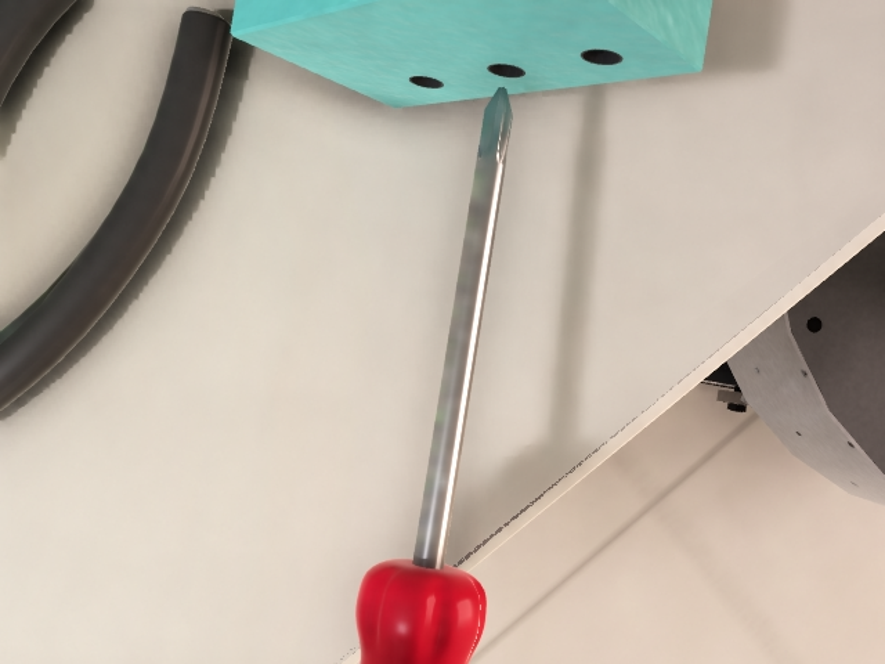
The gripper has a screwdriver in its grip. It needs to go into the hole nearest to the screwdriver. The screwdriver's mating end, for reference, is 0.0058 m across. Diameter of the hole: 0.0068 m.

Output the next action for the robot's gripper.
Tilt the screwdriver's back end 5° farther from the camera, pivoting on its leading end. Shift the screwdriver 1.9 mm farther from the camera. Then slide it straight in.
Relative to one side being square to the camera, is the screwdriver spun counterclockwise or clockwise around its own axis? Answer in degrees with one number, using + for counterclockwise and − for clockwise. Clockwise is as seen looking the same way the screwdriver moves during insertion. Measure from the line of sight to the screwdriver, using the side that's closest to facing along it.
30
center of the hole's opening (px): (506, 70)
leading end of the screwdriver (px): (502, 88)
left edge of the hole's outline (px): (489, 68)
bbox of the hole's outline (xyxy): [489, 64, 523, 77]
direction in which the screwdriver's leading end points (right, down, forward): [0.16, -0.98, 0.12]
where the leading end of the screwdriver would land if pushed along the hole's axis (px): (505, 67)
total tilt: 5°
